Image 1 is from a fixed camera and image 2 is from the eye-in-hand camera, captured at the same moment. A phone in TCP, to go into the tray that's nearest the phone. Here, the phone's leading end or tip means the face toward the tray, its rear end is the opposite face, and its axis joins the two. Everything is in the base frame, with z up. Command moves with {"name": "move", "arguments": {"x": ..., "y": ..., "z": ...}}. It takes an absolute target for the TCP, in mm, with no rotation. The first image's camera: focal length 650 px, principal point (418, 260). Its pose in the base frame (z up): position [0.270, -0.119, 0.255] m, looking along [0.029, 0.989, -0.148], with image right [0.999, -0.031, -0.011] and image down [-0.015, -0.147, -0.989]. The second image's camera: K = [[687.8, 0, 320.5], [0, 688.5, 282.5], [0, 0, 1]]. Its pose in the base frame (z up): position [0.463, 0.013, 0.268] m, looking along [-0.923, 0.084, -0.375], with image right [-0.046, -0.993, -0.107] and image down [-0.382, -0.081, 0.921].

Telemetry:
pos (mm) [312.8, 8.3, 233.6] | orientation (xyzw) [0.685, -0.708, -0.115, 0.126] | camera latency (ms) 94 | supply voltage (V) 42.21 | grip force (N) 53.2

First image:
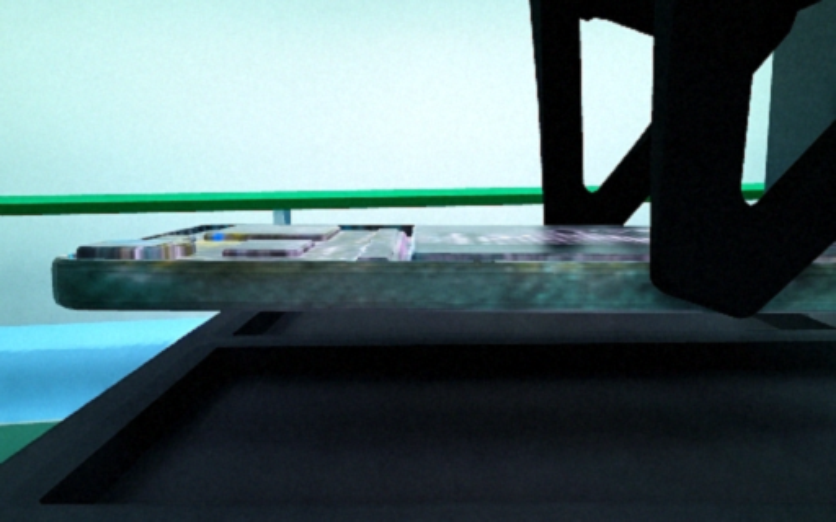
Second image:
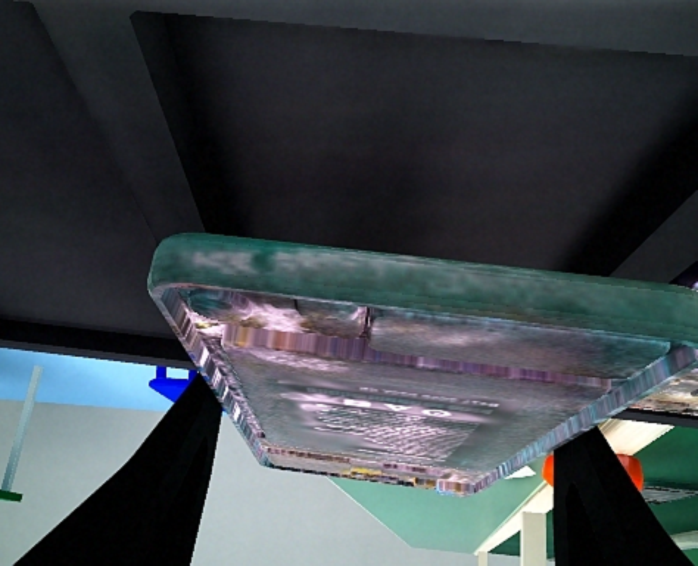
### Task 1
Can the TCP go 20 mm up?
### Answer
{"name": "move", "arguments": {"x": 312.8, "y": 8.3, "z": 253.6}}
